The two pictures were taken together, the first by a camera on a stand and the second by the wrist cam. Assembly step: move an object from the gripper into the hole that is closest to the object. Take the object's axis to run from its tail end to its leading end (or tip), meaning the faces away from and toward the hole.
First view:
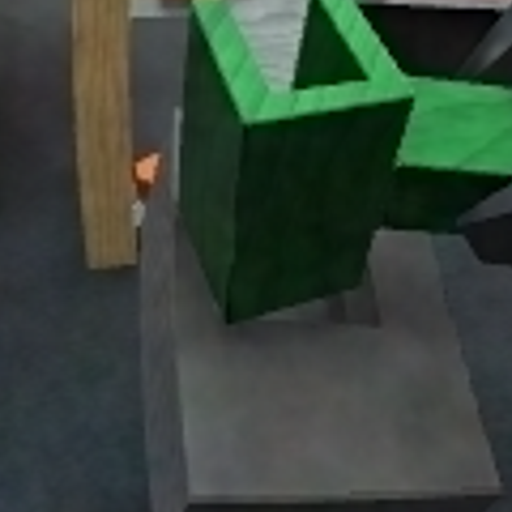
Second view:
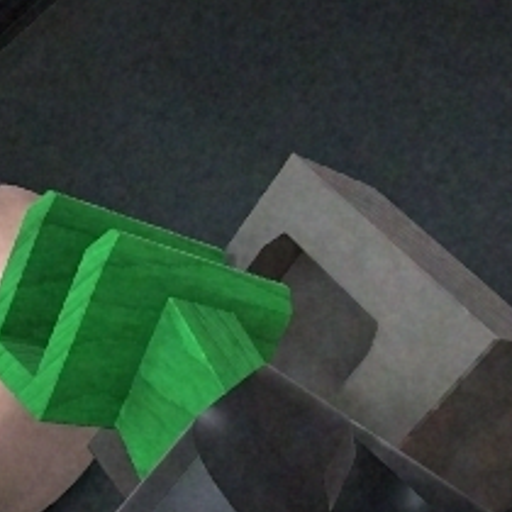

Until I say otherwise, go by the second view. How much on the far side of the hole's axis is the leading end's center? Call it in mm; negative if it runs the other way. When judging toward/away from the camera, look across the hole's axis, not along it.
+7.7
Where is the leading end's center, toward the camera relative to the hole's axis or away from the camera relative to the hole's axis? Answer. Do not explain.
away
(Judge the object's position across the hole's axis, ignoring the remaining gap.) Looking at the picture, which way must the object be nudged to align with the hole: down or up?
Down
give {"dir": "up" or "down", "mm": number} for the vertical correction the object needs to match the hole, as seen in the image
{"dir": "down", "mm": 1.0}
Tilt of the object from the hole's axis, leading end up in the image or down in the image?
down
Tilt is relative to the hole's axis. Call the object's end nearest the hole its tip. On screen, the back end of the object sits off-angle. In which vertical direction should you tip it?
Down
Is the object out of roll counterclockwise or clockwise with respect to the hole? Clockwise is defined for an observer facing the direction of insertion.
counterclockwise
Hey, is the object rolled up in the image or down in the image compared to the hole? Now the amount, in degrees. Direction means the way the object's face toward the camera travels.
up, 16°
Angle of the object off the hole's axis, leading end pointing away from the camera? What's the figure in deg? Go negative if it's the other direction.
-8
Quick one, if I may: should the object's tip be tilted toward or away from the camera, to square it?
Away
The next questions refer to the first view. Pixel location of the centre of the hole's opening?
(290, 238)
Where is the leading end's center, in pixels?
(262, 239)
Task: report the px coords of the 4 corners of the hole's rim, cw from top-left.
(207, 154), (352, 178), (382, 327), (215, 314)
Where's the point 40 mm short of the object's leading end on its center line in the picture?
(295, 37)
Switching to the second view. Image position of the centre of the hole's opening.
(273, 348)
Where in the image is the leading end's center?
(226, 341)
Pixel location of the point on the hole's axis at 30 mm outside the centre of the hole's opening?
(164, 344)
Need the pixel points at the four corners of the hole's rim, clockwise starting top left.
(278, 225), (387, 331), (268, 472), (178, 363)
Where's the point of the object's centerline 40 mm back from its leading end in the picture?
(36, 298)
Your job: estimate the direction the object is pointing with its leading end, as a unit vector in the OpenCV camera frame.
[0.67, 0.16, 0.72]
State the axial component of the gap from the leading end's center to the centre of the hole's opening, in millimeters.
3.9 mm
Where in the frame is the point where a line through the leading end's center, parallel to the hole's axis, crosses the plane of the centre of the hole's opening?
(239, 342)
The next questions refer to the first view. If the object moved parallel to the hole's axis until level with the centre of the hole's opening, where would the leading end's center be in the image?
(256, 253)
